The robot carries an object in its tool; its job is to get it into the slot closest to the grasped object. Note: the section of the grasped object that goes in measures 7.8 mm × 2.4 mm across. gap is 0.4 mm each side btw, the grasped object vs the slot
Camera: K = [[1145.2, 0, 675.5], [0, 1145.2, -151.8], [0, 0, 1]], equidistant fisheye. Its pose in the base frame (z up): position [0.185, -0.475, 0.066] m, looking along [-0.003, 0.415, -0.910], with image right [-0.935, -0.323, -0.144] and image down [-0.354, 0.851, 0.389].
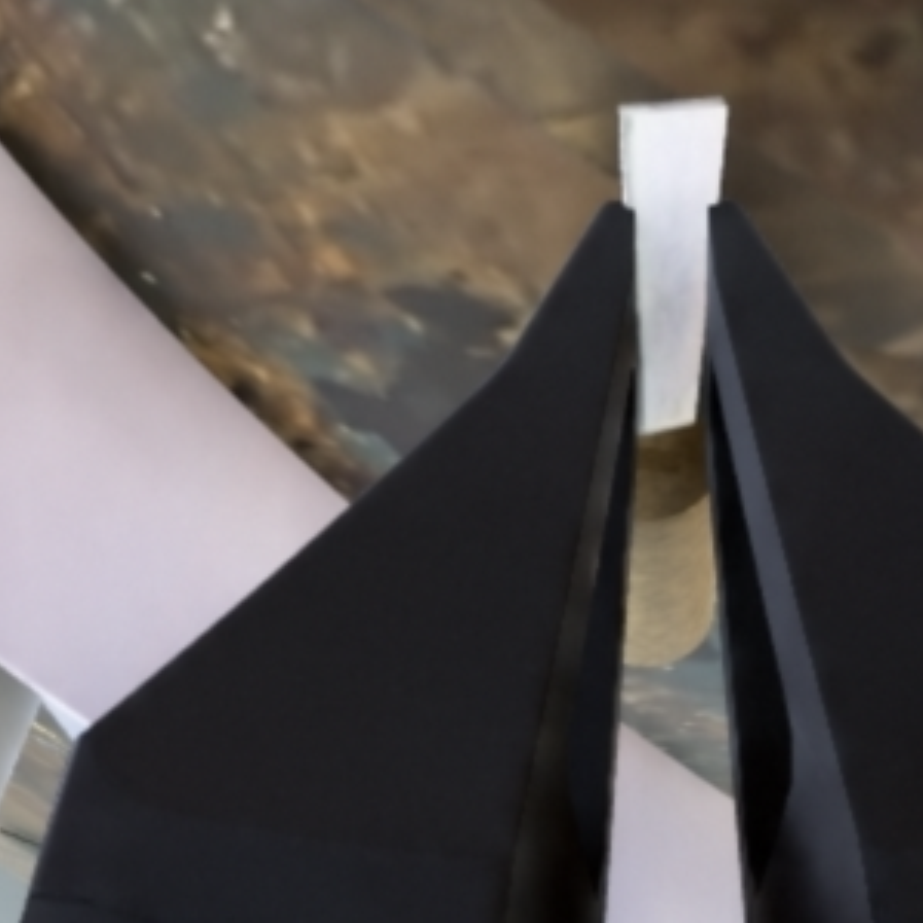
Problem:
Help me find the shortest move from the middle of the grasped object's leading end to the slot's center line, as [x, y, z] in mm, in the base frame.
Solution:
[2.2, 0.7, 0.6]
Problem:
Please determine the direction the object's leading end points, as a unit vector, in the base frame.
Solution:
[-0.33, 0.92, 0.20]
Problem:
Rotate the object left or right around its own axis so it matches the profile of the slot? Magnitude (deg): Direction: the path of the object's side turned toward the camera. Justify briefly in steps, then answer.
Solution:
Across its leading end, its midline runs from (635, 429) to (691, 425)
Matched to the slot, that would run from (636, 423) to (691, 430)
So it's rolled about 17° right
Final answer: 17 deg left
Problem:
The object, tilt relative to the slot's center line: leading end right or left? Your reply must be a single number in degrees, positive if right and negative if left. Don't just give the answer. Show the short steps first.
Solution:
Leading end at (663, 427)
30 mm back along its center line: (669, 179)
If it were straight, that would be at (664, 218)
The difference has a component of 6.4 px right
At about 11.21 px/mm, that's 6.4 / 11.21 = 0.6 mm
Its rear end leans asin(0.6 / 30) = 1° that way, so its leading end points left
Final answer: -1
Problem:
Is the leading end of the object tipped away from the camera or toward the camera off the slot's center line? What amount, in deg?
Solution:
12 deg toward
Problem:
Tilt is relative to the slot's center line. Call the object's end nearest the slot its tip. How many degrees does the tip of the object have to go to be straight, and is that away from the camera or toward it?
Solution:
12°, away from the camera
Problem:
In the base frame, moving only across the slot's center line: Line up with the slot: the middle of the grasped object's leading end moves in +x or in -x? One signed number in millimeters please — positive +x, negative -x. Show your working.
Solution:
Move right ≈ -2.3 mm, along [-0.93, -0.31, -0.17]
Move away from the camera ≈ -0.2 mm, along [0.16, 0.05, -0.99]
x: -2.3 × -0.93 + -0.2 × 0.16 = 2.1 mm
Final answer: 2.1
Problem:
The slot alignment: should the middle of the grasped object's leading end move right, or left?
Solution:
Left
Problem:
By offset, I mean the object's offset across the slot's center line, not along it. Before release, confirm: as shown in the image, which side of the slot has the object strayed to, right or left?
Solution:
Right
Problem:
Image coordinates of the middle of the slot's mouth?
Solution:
(641, 458)
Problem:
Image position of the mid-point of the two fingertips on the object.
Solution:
(671, 246)
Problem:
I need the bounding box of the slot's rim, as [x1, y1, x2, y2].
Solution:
[599, 441, 683, 474]
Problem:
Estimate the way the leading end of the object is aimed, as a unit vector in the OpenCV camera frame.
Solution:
[-0.02, 0.98, 0.20]
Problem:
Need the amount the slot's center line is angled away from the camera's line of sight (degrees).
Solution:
36
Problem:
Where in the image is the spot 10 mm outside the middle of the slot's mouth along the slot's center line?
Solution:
(640, 401)
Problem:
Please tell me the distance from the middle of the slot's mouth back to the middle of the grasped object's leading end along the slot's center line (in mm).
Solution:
5.4
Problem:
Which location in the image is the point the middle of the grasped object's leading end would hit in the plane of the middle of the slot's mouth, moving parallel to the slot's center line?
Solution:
(663, 456)
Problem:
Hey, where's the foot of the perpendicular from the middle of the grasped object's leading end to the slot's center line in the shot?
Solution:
(641, 428)
